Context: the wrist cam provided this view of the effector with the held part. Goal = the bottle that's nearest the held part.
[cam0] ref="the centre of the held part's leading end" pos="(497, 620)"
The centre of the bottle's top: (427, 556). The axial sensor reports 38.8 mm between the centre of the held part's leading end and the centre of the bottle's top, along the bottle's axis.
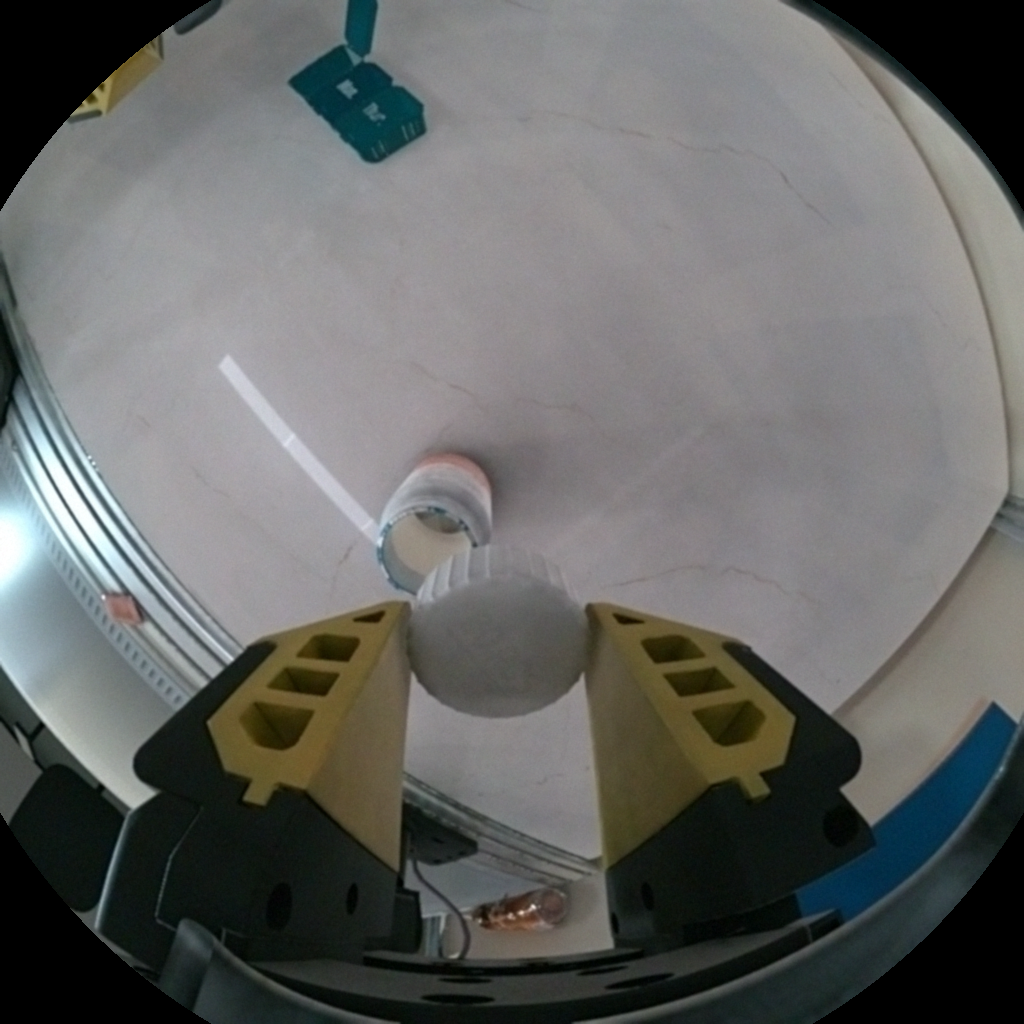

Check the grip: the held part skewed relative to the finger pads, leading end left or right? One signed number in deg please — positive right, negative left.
-1
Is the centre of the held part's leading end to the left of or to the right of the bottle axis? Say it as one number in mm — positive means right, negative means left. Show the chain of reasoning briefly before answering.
Leading end at (497, 620), bottle at (427, 556)
Gap along the axis ≈ 38.8 mm
Pushed straight on, it lands at (495, 556)
Its miss has a component of 67.4 px right
Scale that way ≈ 2.97 px/mm
Offset = 67.4 / 2.97 = 22.7 mm
Answer: 22.7
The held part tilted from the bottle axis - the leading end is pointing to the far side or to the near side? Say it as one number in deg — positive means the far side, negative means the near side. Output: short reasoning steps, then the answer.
Leading end at (497, 620)
10 mm back along its center line: (498, 643)
If it were straight, that would be at (498, 644)
The difference has a component of 0.2 px to the near side
At about 3.47 px/mm, that's 0.2 / 3.47 = 0.1 mm
Its rear end leans asin(0.1 / 10) = 1° that way, so its leading end points to the far side
Answer: 1
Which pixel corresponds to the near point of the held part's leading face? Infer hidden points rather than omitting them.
(513, 544)
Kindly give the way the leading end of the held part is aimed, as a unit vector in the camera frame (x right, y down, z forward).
[-0.06, -0.31, 0.95]
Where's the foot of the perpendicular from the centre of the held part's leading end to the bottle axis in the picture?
(406, 619)
